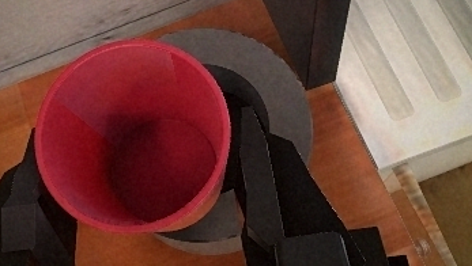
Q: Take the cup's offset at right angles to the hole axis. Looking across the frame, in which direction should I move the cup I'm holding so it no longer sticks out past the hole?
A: To the right.

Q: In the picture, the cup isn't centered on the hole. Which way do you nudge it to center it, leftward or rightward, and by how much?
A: Rightward, 9.8 mm

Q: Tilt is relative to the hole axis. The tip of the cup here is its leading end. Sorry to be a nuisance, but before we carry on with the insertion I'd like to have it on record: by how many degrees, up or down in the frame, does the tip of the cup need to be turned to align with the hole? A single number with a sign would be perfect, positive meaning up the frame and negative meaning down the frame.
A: -3°

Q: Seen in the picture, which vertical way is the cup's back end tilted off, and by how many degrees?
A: Down, 3°

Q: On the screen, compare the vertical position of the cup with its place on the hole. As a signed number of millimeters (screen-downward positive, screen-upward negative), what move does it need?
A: -13.8 mm
